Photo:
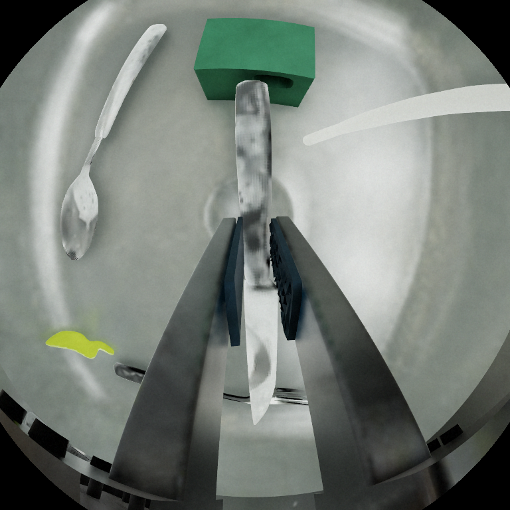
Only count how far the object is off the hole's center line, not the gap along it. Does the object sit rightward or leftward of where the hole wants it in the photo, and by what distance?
Leftward, 10.3 mm
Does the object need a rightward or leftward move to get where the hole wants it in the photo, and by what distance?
Rightward, 10.3 mm
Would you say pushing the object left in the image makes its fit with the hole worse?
Yes
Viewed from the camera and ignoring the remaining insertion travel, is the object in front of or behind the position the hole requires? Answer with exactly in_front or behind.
in_front
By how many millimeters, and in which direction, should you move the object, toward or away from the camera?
2.2 mm away from the camera
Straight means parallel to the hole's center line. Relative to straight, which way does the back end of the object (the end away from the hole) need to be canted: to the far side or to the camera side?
Far side
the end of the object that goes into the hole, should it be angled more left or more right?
right
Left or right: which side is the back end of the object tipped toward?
Right
